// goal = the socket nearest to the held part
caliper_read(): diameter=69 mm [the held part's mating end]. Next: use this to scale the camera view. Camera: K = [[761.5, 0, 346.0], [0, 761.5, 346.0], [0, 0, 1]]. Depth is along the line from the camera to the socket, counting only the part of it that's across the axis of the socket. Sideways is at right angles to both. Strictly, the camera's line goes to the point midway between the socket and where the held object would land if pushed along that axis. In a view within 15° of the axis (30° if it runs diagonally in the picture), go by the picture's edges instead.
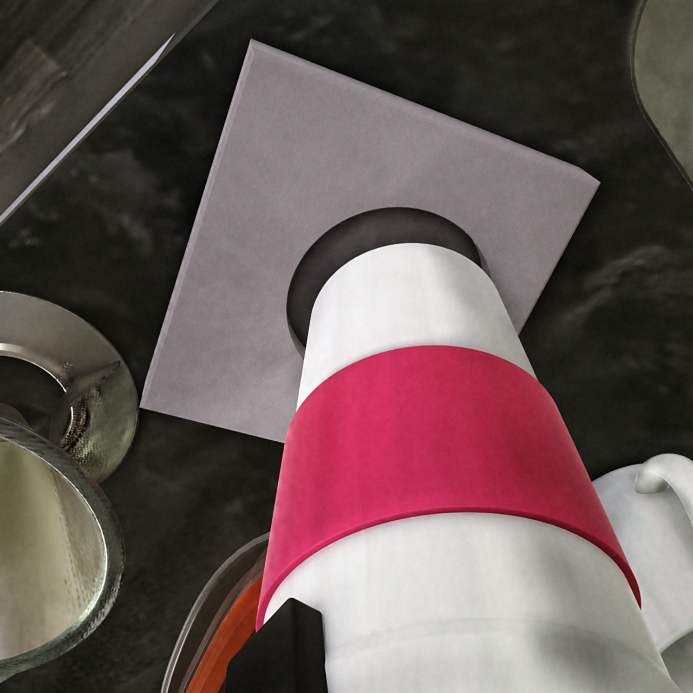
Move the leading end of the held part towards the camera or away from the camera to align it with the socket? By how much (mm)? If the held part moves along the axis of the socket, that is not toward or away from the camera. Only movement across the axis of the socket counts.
towards, 5.0 mm
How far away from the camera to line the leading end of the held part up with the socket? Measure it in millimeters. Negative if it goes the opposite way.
-5.0
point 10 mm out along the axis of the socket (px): (395, 320)
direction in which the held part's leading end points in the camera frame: [-0.01, -0.60, 0.80]
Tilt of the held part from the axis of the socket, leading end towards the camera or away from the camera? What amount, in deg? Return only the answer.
towards, 6°
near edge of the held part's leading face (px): (374, 247)
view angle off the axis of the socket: 28°
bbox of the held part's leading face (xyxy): [311, 241, 501, 396]
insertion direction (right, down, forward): [-0.11, -0.48, 0.87]
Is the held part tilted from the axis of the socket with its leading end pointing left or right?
right
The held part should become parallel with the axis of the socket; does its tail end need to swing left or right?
right
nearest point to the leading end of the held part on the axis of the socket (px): (393, 316)
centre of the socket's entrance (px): (390, 307)
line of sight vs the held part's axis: 36°
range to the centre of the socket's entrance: 27.3 cm
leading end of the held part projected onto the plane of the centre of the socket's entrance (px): (402, 315)
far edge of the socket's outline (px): (422, 388)
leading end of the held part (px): (406, 324)
